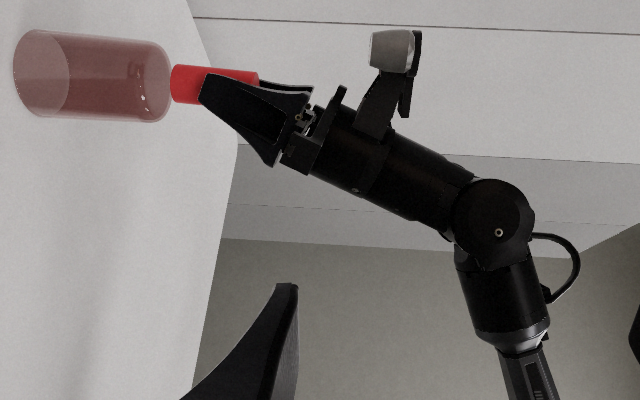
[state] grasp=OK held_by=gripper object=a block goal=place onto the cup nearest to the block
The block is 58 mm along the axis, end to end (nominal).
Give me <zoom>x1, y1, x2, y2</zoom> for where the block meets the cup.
<zoom>80, 20, 240, 180</zoom>
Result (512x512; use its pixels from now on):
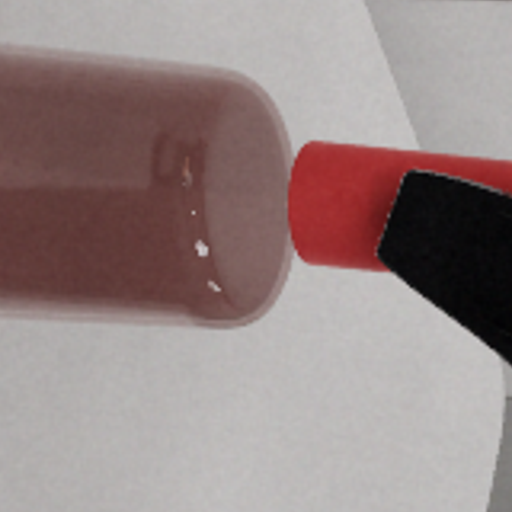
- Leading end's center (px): (310, 203)
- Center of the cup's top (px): (256, 203)
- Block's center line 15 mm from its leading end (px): (374, 209)
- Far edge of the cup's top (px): (301, 207)
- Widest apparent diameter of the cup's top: 238 px
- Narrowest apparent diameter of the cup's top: 97 px
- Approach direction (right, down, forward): [-0.99, -0.09, 0.06]
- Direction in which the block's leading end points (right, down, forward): [-0.99, -0.11, 0.05]
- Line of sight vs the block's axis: 68.8°
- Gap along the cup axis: 17.6 mm
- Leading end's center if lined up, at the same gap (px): (328, 209)
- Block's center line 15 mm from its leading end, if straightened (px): (374, 208)
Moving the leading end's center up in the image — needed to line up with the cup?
No
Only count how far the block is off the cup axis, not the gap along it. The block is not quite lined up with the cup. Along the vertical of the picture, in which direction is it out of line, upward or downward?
Upward
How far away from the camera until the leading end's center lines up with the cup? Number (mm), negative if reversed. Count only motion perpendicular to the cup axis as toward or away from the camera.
+11.4
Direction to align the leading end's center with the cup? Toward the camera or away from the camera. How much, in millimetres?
Away, 11.4 mm
